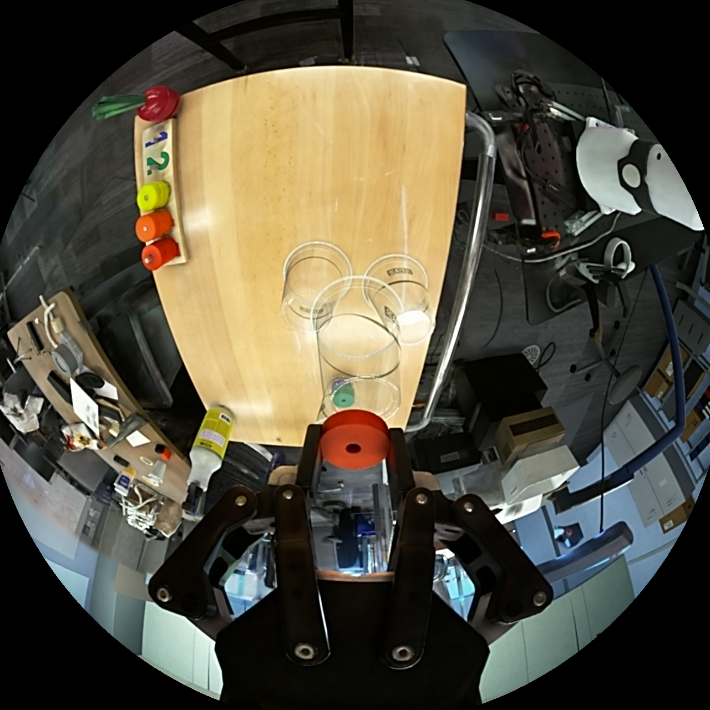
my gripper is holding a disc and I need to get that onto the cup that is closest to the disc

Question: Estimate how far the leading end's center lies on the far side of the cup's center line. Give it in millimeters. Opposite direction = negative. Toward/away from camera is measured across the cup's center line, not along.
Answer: -12.1
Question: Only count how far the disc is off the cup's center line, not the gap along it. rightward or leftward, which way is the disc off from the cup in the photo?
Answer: leftward
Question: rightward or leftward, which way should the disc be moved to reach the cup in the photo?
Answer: rightward
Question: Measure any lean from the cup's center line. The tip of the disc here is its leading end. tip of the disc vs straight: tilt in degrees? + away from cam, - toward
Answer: +9°
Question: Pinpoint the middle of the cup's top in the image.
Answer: (363, 400)
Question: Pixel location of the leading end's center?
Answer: (354, 434)
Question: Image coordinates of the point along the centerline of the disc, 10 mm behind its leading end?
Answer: (354, 448)
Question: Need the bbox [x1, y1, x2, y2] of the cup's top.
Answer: [331, 377, 393, 419]
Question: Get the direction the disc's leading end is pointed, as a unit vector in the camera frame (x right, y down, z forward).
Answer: [0.00, -0.48, 0.88]
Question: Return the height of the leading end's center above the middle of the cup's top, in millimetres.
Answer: 35.2 mm
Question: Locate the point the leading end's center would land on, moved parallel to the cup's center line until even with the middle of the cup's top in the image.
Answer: (353, 388)
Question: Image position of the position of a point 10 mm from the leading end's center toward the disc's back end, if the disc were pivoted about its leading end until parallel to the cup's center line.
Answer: (355, 450)
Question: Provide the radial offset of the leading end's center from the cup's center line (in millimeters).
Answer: 13.5 mm
